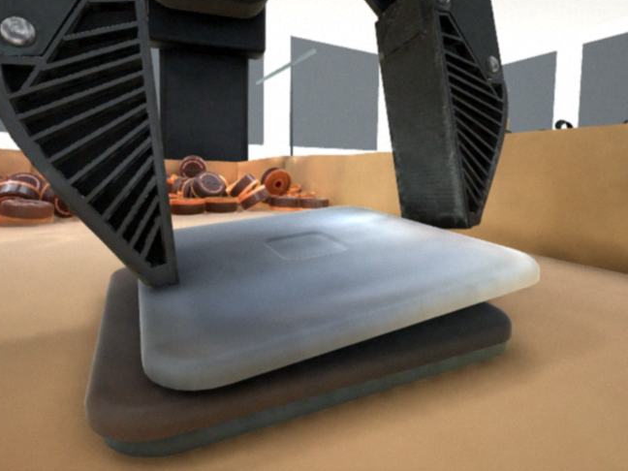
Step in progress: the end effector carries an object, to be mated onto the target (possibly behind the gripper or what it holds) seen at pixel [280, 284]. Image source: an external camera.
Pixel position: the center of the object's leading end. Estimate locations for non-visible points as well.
(305, 256)
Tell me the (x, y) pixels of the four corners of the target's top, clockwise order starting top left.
(113, 261), (337, 244), (536, 318), (73, 428)
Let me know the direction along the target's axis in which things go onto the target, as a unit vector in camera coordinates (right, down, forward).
[-0.01, 1.00, 0.06]
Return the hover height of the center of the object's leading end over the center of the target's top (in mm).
6
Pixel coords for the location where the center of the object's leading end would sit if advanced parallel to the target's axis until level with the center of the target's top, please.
(305, 281)
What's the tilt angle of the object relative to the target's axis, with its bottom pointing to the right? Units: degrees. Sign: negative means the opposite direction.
+3.6
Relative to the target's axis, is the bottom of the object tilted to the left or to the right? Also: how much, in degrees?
3.6° right
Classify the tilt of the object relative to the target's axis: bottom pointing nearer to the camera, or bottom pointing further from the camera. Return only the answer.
Further
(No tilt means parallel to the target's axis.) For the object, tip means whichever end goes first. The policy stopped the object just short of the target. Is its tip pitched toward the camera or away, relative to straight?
Its tip is pitched away from the camera.
